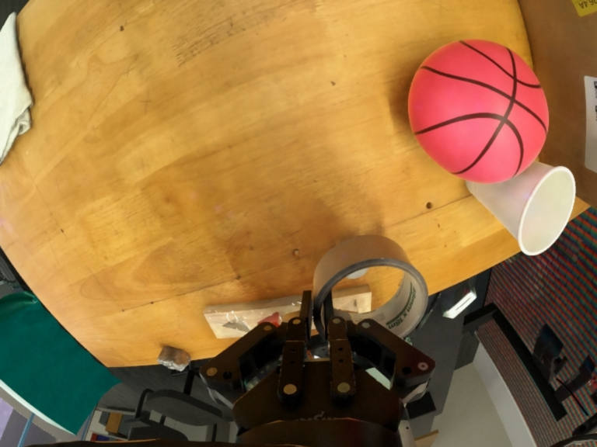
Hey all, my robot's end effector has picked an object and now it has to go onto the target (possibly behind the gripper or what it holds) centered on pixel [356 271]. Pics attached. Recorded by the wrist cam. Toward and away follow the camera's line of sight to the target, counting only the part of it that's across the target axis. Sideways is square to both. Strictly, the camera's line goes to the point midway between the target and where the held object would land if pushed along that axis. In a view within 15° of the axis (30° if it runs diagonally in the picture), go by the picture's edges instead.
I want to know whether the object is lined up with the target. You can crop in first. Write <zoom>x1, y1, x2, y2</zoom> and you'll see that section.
<zoom>260, 200, 410, 350</zoom>
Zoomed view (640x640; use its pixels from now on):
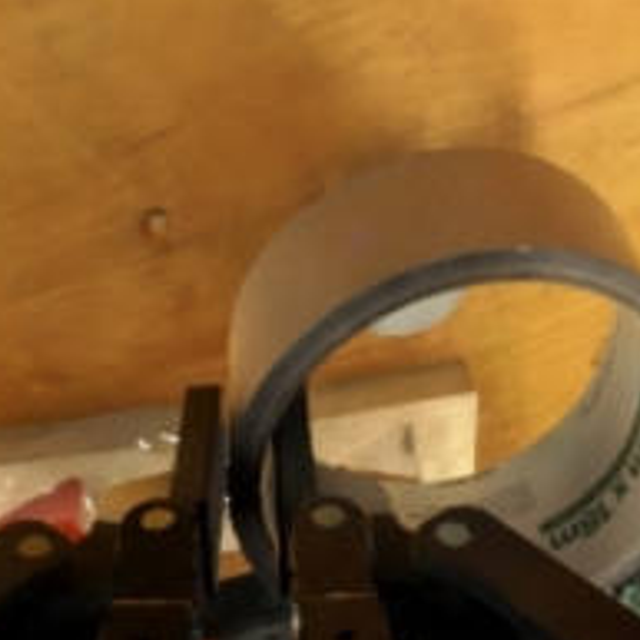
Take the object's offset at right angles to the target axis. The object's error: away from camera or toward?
Toward the camera.
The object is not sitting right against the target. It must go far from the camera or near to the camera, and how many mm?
Far from the camera, by 5.6 mm.
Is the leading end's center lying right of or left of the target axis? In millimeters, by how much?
Right, 3.2 mm
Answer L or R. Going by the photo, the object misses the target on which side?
R
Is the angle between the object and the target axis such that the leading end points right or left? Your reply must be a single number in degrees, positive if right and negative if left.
1
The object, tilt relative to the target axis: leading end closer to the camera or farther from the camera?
Farther
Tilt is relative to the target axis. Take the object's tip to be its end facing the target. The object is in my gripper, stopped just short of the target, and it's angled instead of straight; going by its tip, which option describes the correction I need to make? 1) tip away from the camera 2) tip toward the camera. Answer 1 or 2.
2
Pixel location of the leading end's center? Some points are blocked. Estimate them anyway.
[442, 342]
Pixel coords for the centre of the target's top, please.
[413, 303]
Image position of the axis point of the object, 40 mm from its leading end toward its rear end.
[478, 451]
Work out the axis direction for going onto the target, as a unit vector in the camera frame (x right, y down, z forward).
[-0.05, -0.48, 0.88]
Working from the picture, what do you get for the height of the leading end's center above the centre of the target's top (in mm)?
21.5 mm
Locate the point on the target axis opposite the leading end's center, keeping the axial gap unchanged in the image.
[435, 364]
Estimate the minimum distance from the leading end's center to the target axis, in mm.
6.4 mm
